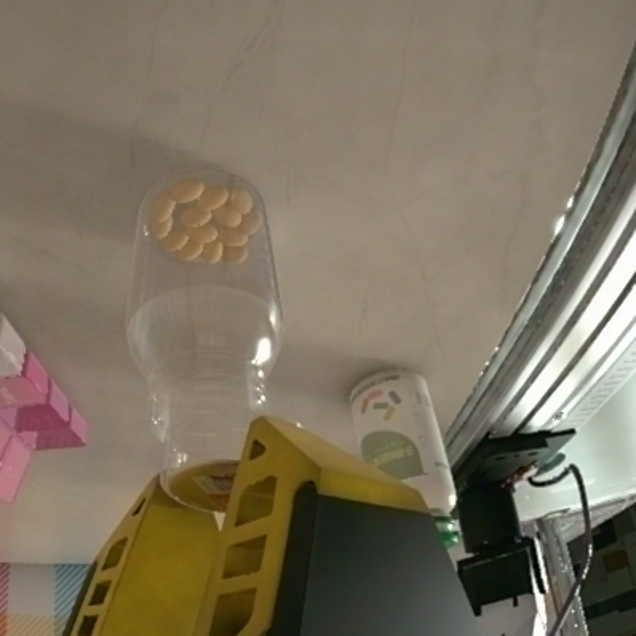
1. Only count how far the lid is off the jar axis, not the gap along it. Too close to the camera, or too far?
Too close.
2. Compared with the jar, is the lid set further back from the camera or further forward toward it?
Further forward
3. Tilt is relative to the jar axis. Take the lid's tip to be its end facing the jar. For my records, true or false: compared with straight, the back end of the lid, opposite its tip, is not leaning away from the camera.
True
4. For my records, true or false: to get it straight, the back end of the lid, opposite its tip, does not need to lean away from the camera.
False
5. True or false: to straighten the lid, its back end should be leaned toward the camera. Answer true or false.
false
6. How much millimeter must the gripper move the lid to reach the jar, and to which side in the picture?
7.8 mm to the left
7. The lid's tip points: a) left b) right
b
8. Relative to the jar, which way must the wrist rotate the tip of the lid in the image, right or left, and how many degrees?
Left, 7 degrees
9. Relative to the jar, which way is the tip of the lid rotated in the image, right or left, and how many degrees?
Right, 7 degrees
